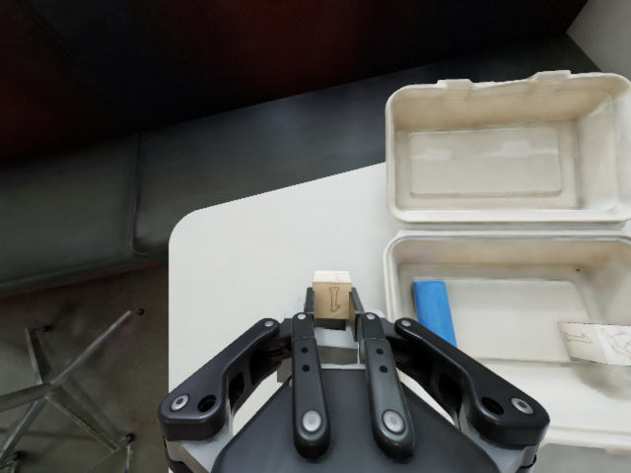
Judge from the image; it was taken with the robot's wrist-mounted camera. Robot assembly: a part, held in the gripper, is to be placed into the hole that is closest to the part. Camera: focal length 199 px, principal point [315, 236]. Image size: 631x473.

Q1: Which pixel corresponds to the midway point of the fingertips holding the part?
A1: [331, 297]

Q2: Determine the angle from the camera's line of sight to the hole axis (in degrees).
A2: 60

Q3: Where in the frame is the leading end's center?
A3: [331, 309]

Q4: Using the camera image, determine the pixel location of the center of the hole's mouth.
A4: [327, 318]

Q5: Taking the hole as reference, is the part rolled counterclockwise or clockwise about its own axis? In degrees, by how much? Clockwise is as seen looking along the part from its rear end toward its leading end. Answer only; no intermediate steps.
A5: 4° counterclockwise

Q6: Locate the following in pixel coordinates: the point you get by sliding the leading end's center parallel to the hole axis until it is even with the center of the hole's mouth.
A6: [331, 315]

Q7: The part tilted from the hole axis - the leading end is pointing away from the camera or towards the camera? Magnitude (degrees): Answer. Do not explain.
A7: 1° towards

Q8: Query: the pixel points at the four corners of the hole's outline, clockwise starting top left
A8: [311, 308], [345, 310], [345, 330], [305, 327]

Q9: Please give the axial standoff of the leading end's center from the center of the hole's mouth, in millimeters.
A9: 5.3

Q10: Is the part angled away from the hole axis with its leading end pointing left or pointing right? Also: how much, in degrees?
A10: 0°

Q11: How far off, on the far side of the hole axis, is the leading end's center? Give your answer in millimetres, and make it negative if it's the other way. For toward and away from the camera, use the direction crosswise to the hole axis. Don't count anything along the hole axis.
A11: 4.5

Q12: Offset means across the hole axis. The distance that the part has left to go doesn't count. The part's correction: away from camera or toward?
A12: Toward the camera.
